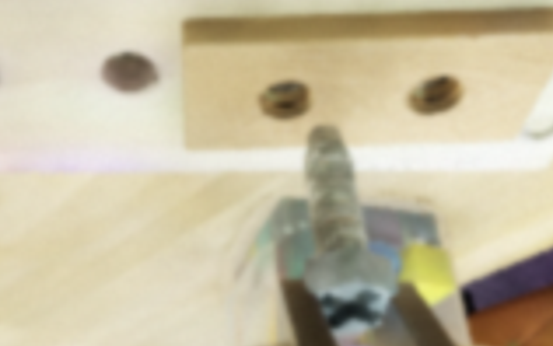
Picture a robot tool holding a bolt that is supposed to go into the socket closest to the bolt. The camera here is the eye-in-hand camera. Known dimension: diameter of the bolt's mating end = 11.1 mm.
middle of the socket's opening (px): (286, 101)
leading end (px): (324, 135)
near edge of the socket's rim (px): (283, 83)
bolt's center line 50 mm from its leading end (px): (348, 306)
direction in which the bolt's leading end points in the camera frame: [0.01, -0.79, 0.61]
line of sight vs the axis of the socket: 50°
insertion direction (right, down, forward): [-0.03, -0.87, 0.50]
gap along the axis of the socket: 8.3 mm

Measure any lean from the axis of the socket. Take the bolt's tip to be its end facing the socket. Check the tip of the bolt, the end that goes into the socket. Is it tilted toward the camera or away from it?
Away from it

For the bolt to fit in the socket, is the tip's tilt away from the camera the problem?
Yes

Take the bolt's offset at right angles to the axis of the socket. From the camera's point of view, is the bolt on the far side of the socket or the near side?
The far side

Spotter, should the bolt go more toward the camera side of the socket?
Yes
